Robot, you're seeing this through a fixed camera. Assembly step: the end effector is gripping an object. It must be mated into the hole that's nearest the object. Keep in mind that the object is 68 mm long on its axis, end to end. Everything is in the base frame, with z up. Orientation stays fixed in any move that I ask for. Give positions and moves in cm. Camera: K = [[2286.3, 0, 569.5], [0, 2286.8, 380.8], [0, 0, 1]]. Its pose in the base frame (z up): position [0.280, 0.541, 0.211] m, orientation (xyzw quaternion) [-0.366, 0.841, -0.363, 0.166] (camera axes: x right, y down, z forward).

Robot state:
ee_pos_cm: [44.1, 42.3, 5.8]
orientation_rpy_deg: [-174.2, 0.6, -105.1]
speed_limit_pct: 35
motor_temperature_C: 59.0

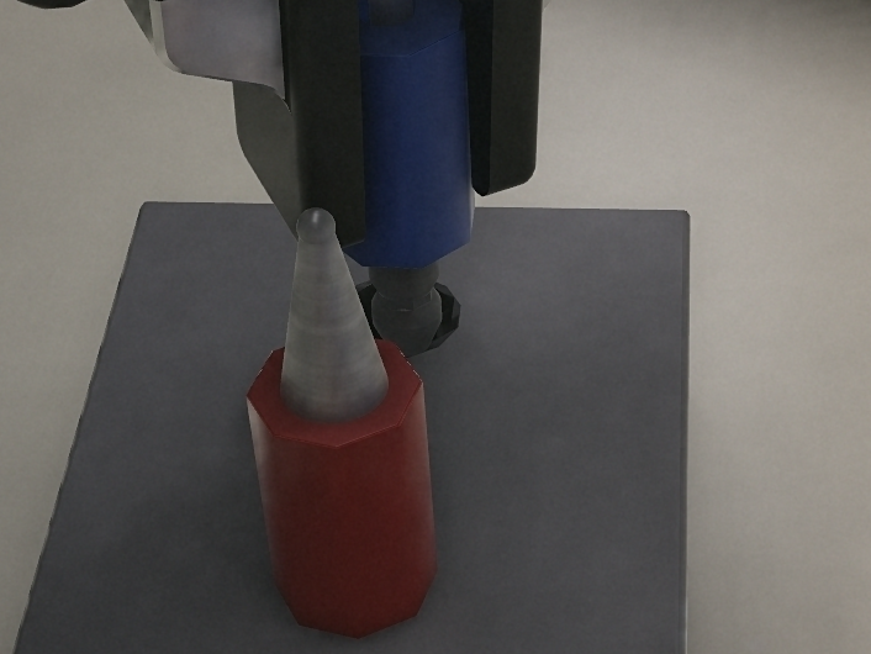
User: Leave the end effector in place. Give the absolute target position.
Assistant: [44.1, 42.3, 5.8]
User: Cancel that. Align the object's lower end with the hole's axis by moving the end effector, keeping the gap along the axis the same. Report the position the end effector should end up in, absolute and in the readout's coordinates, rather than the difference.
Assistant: [44.9, 41.9, 5.8]
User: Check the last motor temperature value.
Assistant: 59.0 C
